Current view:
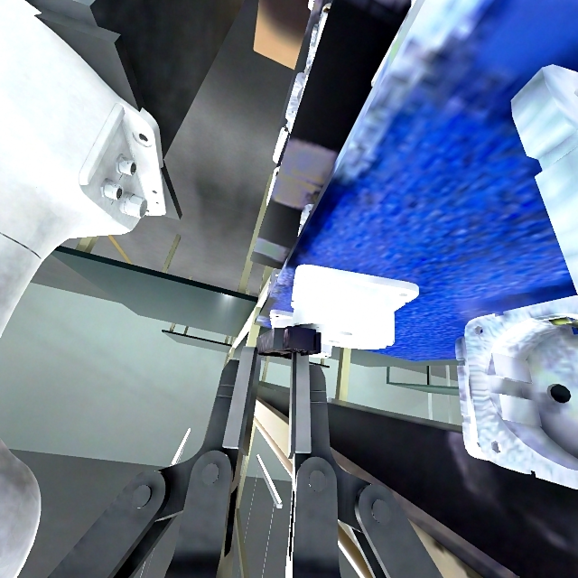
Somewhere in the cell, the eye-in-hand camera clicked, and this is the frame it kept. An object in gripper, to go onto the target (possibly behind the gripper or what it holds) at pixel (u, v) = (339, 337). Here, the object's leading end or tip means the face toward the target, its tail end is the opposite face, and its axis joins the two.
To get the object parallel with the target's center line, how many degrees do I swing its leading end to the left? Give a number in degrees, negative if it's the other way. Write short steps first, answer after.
Leading end at (287, 334)
10 mm back along its center line: (285, 360)
If it were straight, that would be at (282, 360)
The difference has a component of 3.3 px to the right
At about 2.59 px/mm, that's 3.3 / 2.59 = 1.3 mm
Its tail end leans asin(1.3 / 10) = 7° that way, so its leading end points to the left
=> -7
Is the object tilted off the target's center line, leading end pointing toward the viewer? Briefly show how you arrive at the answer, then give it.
If it were straight, the object would be seen about 79° from end-on
It's seen about 80° from end-on
Its tail end leans 80 - 79 = 1° away from the viewer, so its leading end points toward the viewer
=> yes
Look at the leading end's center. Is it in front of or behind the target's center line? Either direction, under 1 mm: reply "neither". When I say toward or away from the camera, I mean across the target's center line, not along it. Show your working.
Leading end at (287, 334), target at (339, 337)
Gap along the axis ≈ 3.2 mm
Pushed straight on, it lands at (288, 327)
Its miss has a component of 2.4 px toward the viewer
Scale that way ≈ 0.53 px/mm
Offset = 2.4 / 0.53 = 4.5 mm
=> in front
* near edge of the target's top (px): (347, 325)
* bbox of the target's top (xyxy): [290, 323, 394, 349]
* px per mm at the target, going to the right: 2.5
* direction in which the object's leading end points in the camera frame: [0.05, -0.94, 0.35]
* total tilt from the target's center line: 7 deg
